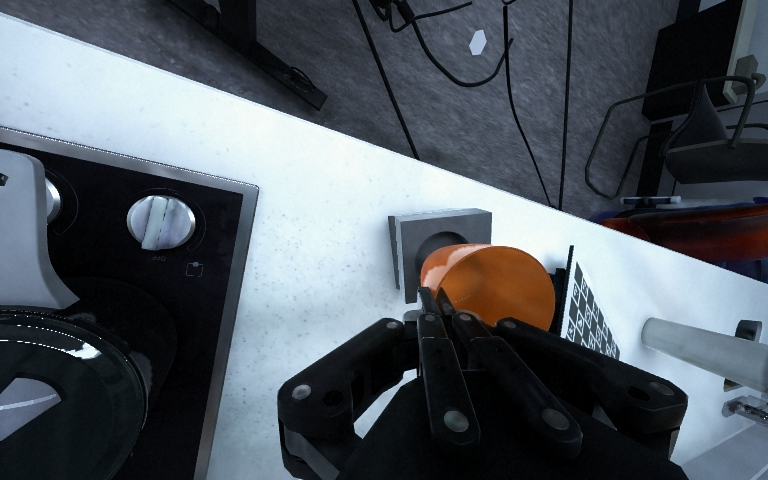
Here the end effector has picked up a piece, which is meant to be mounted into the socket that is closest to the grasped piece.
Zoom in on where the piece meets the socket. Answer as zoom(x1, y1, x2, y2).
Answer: zoom(340, 140, 530, 330)
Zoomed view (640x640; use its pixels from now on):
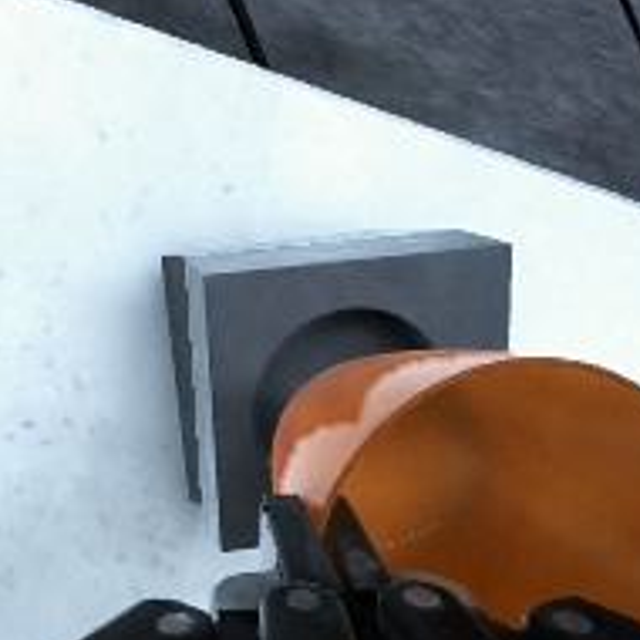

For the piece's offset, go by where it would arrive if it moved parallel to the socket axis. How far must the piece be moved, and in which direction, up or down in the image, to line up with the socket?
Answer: 3 mm up

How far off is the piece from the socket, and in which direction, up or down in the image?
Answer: 3 mm down

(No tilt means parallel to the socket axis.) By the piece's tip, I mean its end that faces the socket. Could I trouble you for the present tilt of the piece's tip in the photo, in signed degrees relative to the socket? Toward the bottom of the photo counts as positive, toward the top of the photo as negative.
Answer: +5.2°

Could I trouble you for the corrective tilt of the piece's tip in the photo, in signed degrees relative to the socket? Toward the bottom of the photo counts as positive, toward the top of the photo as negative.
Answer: -5.2°
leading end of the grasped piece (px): (361, 449)
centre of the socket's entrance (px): (351, 406)
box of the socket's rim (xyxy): [252, 308, 448, 499]
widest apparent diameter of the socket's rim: 203 px
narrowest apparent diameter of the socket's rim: 182 px
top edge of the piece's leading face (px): (364, 357)
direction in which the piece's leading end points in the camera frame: [-0.12, -0.16, 0.98]
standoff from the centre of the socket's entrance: 27 mm
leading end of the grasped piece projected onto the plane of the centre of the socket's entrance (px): (329, 416)
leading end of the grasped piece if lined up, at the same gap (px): (386, 439)
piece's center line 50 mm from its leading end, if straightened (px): (445, 537)
